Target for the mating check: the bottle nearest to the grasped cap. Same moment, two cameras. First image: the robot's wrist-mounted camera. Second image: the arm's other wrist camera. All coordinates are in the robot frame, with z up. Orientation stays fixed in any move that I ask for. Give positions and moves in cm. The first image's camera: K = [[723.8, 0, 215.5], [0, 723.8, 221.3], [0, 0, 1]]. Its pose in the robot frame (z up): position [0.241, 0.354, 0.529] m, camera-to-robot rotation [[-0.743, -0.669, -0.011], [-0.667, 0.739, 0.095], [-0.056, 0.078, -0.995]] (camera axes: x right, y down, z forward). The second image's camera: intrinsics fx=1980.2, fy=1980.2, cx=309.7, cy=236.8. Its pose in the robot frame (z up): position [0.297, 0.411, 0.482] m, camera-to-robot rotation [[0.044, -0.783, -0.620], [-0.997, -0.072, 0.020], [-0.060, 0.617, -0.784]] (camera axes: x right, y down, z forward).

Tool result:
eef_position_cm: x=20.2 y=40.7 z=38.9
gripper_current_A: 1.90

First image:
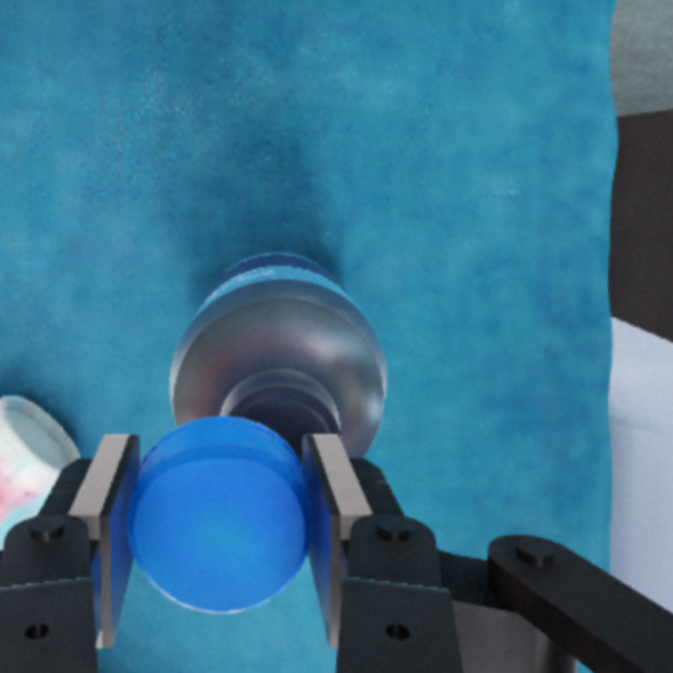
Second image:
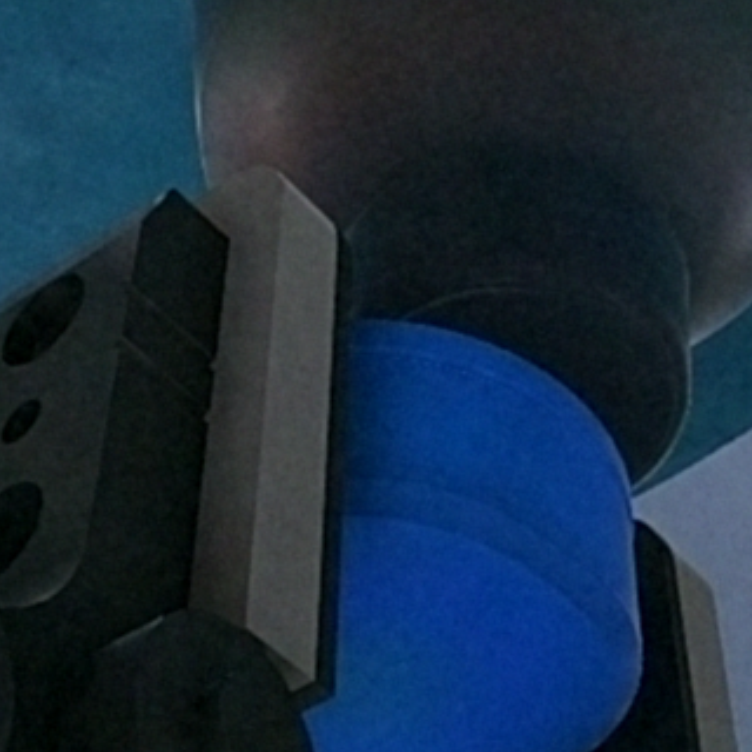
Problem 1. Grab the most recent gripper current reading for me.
1.90 A
